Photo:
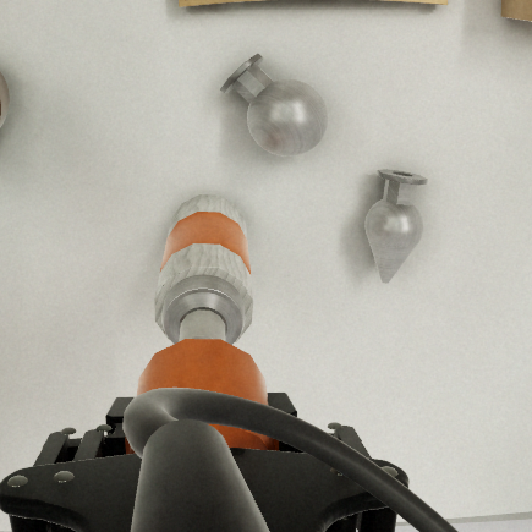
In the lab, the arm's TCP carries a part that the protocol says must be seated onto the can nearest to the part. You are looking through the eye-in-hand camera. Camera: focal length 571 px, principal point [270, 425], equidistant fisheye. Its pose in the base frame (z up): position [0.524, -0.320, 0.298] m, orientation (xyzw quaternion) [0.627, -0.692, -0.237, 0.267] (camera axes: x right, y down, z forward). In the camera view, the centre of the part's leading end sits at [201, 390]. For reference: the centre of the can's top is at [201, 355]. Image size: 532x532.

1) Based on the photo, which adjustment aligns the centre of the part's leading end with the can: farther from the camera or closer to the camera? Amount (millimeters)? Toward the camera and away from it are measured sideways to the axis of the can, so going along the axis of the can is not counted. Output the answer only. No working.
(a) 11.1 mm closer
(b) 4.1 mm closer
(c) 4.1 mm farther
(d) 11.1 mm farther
c

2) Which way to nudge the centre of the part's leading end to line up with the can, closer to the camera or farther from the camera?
Farther

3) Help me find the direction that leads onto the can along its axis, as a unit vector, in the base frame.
[0.00, 0.00, -1.00]

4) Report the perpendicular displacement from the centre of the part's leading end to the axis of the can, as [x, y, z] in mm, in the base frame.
[-3.9, 1.2, 0.0]

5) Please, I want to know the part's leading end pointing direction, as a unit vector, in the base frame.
[0.00, 0.02, -1.00]

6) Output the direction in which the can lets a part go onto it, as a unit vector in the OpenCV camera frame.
[-0.07, -0.66, 0.74]

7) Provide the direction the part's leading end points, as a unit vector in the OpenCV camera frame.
[-0.10, -0.66, 0.74]

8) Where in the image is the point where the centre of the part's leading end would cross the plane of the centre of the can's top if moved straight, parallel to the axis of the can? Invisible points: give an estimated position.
[203, 347]
